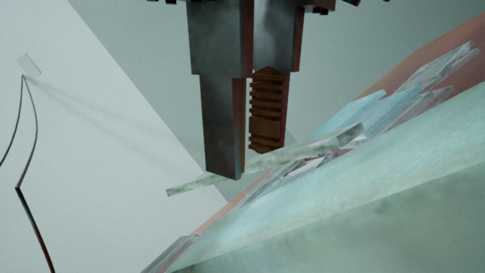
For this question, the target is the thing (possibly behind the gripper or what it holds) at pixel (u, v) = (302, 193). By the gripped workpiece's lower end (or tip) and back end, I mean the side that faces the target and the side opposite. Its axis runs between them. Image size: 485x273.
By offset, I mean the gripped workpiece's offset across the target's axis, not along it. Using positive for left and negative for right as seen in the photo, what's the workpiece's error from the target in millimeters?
+9.8 mm
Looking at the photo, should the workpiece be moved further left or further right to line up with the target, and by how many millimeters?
Further right, 9.8 mm
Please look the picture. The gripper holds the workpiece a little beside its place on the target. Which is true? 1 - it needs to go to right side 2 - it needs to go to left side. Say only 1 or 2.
1
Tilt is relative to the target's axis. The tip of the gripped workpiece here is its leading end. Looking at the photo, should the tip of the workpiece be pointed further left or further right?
It should be pointed further right.
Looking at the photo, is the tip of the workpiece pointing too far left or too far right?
It's pointing too far left.
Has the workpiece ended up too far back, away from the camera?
Yes
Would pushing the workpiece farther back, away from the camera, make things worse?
Yes
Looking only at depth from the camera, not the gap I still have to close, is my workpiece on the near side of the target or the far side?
It's on the far side.
